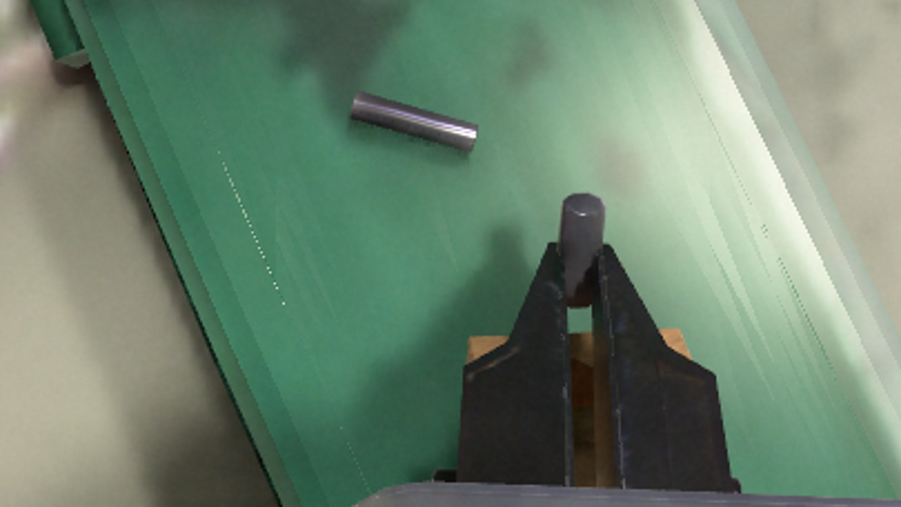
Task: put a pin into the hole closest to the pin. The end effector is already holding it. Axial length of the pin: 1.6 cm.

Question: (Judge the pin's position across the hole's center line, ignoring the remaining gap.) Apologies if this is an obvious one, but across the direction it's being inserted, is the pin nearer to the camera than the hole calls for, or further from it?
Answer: further
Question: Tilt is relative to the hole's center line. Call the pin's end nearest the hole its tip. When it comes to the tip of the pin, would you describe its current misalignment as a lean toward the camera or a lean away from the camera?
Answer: Away
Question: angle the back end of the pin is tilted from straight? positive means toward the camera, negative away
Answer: +5.4°
